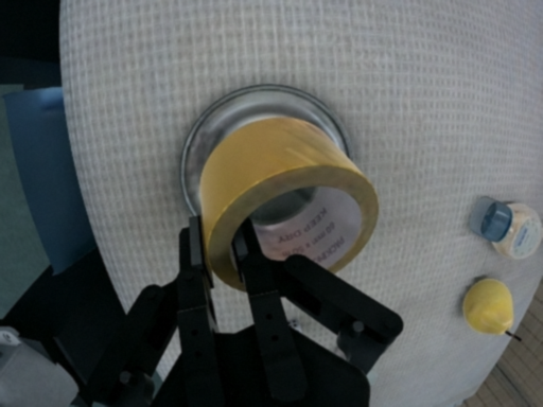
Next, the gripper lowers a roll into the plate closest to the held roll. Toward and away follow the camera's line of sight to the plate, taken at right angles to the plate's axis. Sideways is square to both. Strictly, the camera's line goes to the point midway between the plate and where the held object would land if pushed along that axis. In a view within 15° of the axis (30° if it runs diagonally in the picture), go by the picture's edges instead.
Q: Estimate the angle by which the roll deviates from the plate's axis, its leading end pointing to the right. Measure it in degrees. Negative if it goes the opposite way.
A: 0
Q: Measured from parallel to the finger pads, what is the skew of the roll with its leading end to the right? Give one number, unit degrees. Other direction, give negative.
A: 0
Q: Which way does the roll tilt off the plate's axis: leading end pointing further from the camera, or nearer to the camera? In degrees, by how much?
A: 21° nearer
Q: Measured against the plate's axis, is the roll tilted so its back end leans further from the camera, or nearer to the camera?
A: Further
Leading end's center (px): (272, 185)
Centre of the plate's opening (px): (269, 175)
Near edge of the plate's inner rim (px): (234, 96)
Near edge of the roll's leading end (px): (246, 124)
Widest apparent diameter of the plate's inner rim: 167 px
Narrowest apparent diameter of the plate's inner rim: 160 px
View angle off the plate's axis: 16°
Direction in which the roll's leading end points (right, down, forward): [-0.26, -0.62, 0.74]
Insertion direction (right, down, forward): [-0.12, -0.34, 0.93]
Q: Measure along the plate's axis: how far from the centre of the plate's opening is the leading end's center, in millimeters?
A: Can't tell exactly at this size: roughly 14 to 37 mm. A closer look would settle it.
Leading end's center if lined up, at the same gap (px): (274, 186)
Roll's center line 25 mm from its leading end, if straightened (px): (278, 197)
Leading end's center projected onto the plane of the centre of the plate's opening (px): (268, 174)
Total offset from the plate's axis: 1 mm
